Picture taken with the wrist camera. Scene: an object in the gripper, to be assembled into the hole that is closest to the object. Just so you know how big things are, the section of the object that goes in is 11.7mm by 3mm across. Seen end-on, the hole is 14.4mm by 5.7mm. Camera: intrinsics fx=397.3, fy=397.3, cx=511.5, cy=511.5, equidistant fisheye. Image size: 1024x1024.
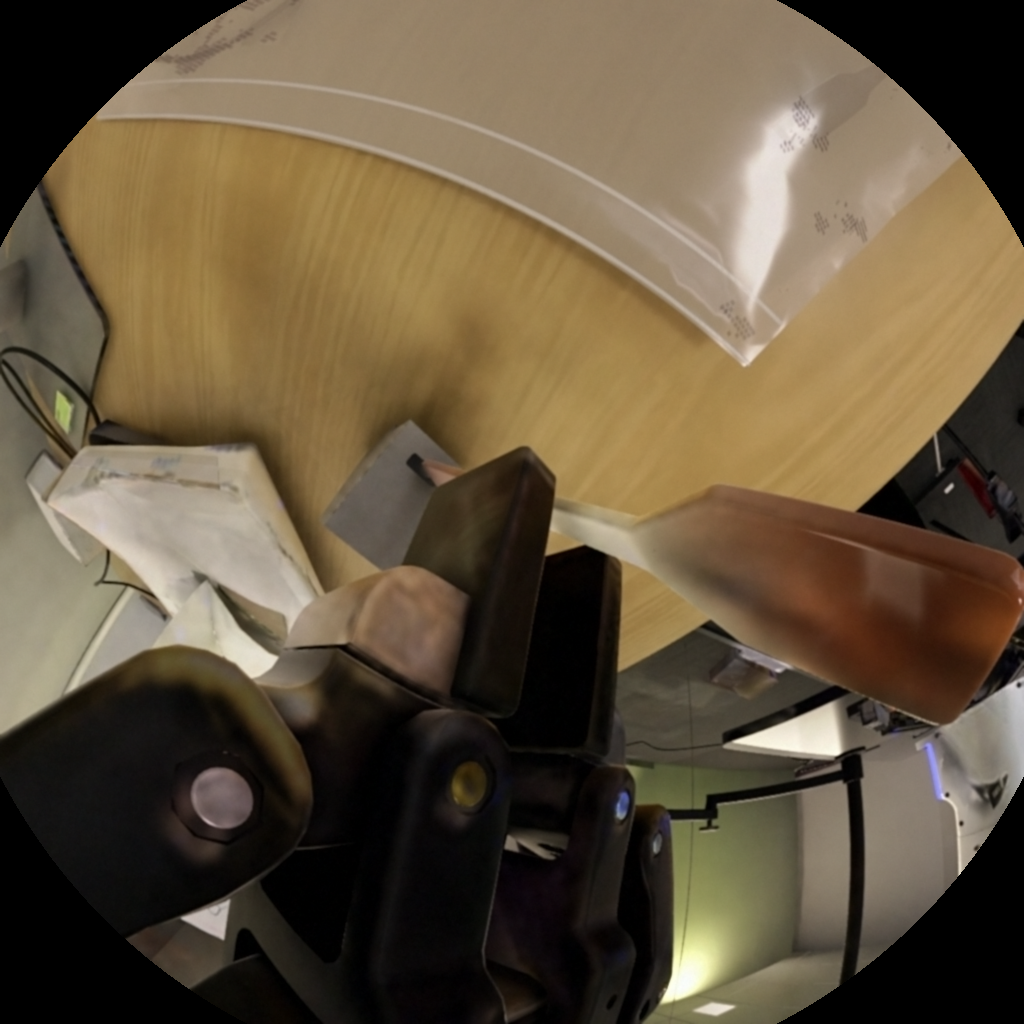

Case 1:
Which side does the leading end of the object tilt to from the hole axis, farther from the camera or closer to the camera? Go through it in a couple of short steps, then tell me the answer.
Leading end at (432,473)
50 mm back along its center line: (486,490)
If it were straight, that would be at (498,463)
The difference has a component of 15.4 px closer to the camera
At about 3.57 px/mm, that's 15.4 / 3.57 = 4.3 mm
Its tail end leans asin(4.3 / 50) = 5° that way, so its leading end points farther from the camera
So: Farther
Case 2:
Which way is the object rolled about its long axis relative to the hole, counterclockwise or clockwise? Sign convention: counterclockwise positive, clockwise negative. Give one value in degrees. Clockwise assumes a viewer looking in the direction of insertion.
-11
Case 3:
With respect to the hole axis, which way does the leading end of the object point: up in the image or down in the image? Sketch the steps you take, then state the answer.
Leading end at (432,473)
50 mm back along its center line: (486,490)
If it were straight, that would be at (498,463)
The difference has a component of 24.5 px down in the image
At about 4.03 px/mm, that's 24.5 / 4.03 = 6.1 mm
Its tail end leans asin(6.1 / 50) = 7° that way, so its leading end points up in the image
So: Up
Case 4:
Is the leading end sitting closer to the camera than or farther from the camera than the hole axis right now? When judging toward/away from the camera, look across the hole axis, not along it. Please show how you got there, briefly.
Leading end at (432,473), hole at (423,470)
Gap along the axis ≈ 3.5 mm
Pushed straight in, it lands at (429,473)
Its miss has a component of 4.8 px farther from the camera
Scale that way ≈ 2.55 px/mm
Offset = 4.8 / 2.55 = 1.9 mm
So: Farther
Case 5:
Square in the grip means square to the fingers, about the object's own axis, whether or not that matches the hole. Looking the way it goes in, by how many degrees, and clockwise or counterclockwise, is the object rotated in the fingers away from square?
It's rotated 10° clockwise away from square.
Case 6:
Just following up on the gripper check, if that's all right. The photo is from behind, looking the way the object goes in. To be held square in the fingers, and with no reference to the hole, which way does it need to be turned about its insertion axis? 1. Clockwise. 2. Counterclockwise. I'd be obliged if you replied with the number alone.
2
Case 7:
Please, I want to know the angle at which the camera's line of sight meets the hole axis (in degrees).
18
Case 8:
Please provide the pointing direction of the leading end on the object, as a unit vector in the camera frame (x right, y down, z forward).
[-0.45, -0.18, 0.88]
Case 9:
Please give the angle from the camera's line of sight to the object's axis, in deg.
16
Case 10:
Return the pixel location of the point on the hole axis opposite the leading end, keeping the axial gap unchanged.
(426,469)
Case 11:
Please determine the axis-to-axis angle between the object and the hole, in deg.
9
